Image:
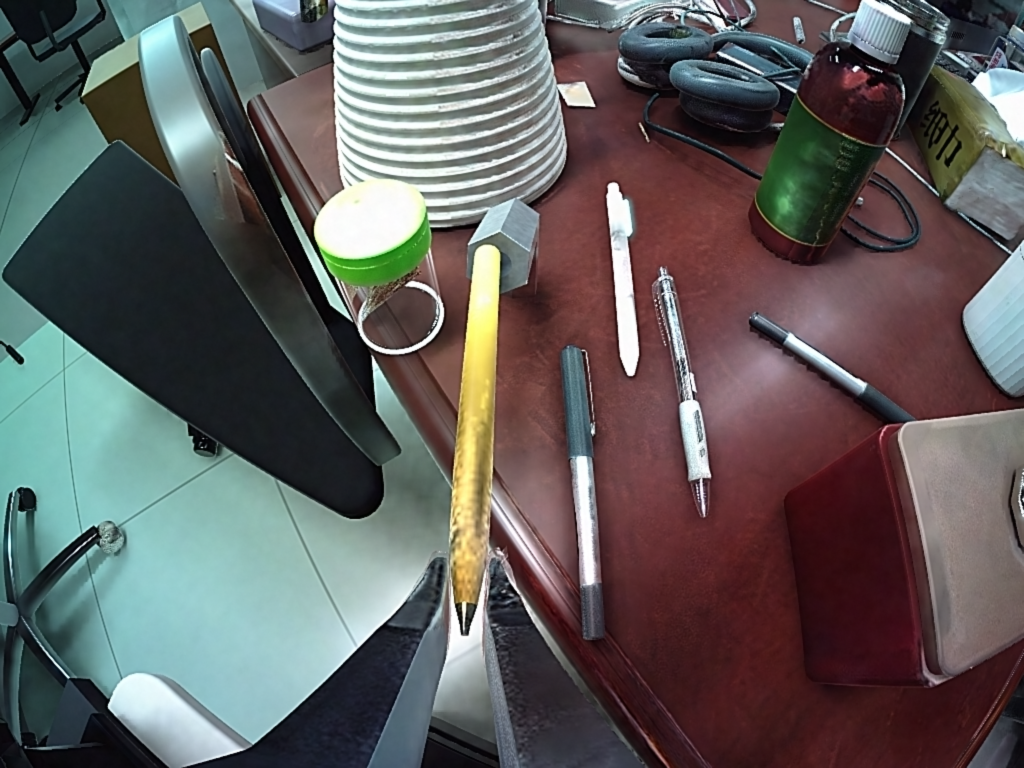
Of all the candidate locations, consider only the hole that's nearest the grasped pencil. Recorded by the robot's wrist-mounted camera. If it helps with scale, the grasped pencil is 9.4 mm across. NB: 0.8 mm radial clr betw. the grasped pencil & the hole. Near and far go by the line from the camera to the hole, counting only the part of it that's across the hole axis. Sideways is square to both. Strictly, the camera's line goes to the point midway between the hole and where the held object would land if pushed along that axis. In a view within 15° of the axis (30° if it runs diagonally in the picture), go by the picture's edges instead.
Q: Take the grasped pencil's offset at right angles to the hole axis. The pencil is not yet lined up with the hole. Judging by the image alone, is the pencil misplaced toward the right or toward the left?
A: Toward the left

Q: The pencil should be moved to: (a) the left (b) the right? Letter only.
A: b

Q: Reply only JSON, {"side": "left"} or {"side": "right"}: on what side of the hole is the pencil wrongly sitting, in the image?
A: {"side": "left"}

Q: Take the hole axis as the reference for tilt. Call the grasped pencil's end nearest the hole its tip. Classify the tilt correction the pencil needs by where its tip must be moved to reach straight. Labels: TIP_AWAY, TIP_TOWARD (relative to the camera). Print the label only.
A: TIP_AWAY

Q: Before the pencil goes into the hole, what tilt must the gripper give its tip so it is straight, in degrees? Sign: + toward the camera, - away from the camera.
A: -9°

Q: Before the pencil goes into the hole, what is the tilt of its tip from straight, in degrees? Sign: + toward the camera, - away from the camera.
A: +9°

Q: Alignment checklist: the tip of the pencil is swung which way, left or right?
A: left

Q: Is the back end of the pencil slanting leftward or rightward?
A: It slants rightward.

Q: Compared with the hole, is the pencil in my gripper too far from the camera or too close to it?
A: It's too close to the camera.

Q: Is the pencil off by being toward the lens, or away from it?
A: Toward the lens, 3.0 mm.
